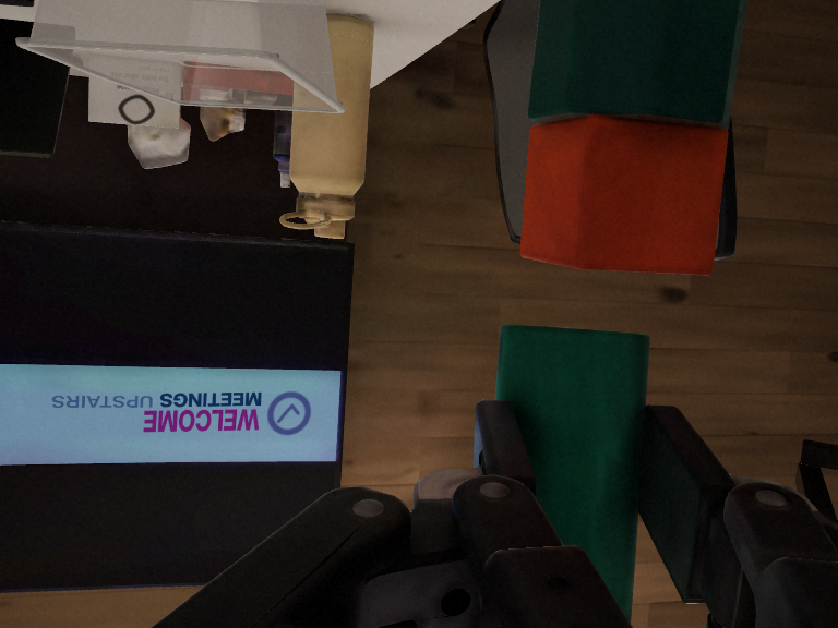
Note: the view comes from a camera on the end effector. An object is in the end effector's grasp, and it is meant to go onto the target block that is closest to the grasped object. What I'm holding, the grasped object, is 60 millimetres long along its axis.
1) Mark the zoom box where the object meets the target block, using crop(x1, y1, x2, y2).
crop(370, 190, 780, 600)
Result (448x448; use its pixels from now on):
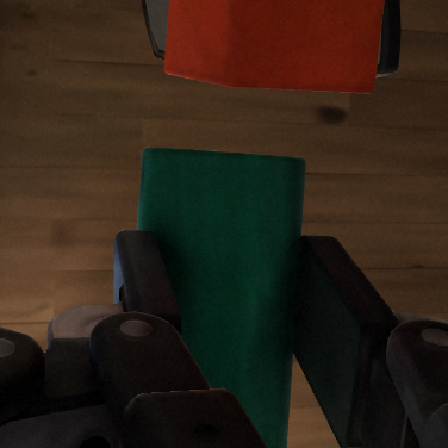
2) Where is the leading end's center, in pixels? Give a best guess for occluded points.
[223, 151]
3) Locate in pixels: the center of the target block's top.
[262, 84]
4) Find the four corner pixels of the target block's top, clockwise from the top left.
[161, 74], [294, 82], [376, 94], [224, 87]
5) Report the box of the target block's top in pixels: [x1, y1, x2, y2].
[161, 74, 376, 94]
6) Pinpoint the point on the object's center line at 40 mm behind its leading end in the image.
[208, 360]
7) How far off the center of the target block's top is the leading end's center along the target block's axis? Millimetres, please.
13.1 mm
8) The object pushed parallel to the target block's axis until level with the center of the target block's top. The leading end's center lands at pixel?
[229, 82]
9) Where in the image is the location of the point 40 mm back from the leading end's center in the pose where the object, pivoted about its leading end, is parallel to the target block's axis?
[204, 352]
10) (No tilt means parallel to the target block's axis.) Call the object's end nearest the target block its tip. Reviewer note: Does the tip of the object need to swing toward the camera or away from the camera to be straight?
The tip needs to swing 7° toward the camera.
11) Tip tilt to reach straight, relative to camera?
7° toward the camera.
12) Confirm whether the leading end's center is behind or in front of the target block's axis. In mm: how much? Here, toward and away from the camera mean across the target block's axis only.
Can't tell exactly from this view: somewhere between 18.0 mm in front and 0.0 mm. A closer look or another angle would help.
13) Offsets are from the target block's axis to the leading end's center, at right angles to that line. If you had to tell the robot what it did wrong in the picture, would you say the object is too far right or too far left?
I'd say it's too far left.
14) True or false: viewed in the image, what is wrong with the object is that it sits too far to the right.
False
